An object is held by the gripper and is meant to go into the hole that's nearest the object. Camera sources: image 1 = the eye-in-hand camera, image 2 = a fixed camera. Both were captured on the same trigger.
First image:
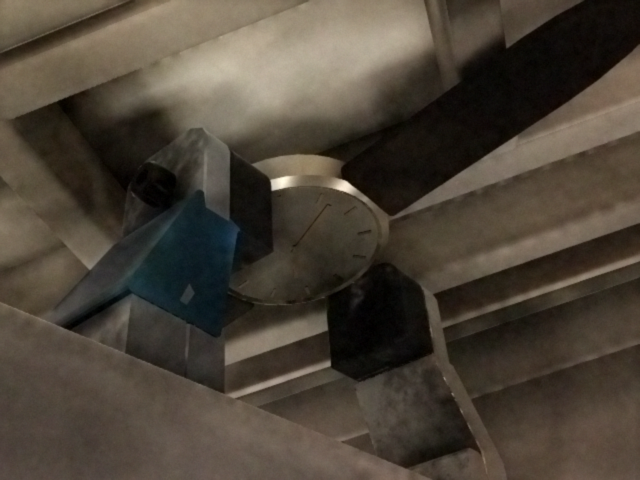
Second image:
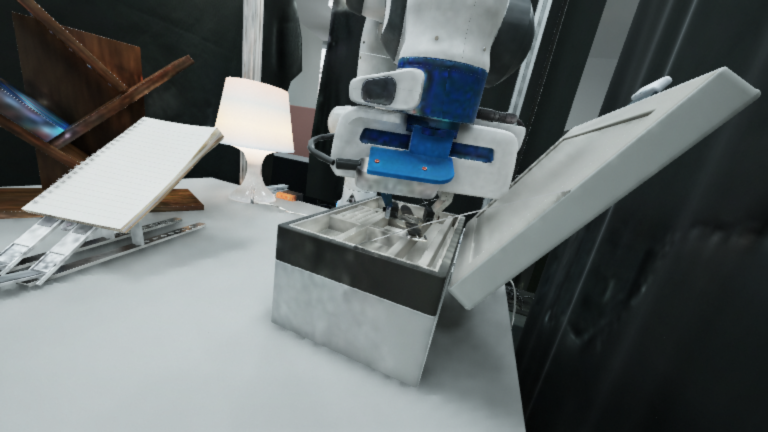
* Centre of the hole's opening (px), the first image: (268, 142)
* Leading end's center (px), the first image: (289, 218)
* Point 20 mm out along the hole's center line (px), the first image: (287, 226)
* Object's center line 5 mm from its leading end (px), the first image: (292, 238)
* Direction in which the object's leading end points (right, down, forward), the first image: [-0.17, -0.74, 0.65]
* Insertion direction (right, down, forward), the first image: [-0.19, -0.73, 0.65]
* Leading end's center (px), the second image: (408, 224)
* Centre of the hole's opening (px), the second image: (396, 222)
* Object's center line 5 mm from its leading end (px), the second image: (409, 220)
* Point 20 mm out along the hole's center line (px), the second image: (399, 207)
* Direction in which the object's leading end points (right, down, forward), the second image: [-0.16, 0.95, 0.27]
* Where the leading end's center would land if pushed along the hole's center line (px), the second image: (408, 226)
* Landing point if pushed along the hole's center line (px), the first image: (286, 207)
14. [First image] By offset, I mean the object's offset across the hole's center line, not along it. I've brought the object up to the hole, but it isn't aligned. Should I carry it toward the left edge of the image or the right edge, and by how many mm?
The left edge, 1 mm
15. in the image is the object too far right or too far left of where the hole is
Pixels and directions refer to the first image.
too far right
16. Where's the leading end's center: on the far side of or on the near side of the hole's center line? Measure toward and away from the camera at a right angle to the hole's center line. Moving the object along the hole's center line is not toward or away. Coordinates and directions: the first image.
Far side
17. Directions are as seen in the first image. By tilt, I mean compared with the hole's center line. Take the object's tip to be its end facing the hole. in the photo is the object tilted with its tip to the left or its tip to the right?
right
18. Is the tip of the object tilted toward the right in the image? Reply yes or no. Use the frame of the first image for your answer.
yes
